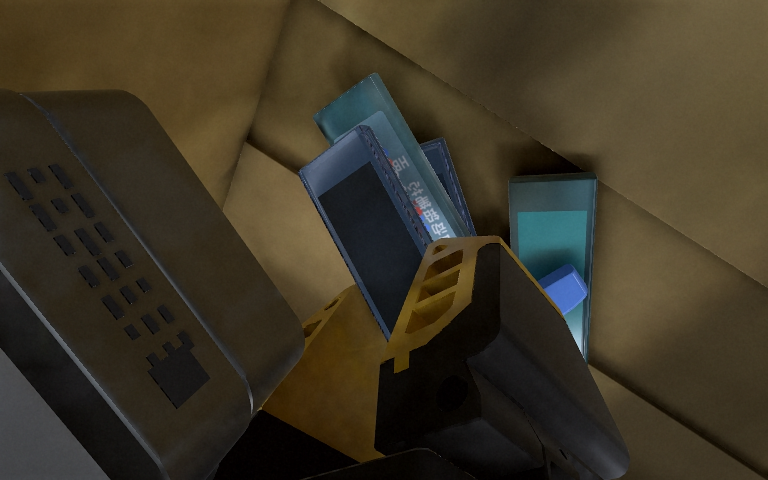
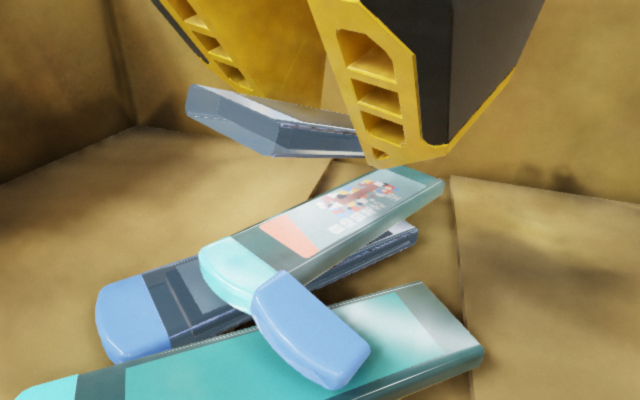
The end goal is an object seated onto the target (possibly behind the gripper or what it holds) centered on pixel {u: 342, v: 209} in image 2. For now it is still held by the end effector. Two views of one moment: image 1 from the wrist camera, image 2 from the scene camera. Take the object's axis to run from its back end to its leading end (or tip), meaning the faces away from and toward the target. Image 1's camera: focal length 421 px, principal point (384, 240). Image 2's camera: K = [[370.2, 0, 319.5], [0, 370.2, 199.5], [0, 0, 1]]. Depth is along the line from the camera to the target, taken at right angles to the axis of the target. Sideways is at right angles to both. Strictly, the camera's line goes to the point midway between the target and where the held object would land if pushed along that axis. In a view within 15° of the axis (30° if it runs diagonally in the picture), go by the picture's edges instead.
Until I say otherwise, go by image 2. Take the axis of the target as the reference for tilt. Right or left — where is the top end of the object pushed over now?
It is pushed over to the right.
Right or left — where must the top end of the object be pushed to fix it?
It must be pushed to the left.
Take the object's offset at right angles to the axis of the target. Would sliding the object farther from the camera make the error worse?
No
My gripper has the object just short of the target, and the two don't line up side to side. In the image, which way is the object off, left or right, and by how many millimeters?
Left, 3.4 mm
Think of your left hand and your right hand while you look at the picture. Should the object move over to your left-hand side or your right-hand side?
It should move over to the right-hand side.
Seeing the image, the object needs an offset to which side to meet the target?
The right
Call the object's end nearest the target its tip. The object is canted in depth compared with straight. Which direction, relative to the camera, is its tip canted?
Toward the camera
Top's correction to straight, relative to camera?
12.2° toward the camera.
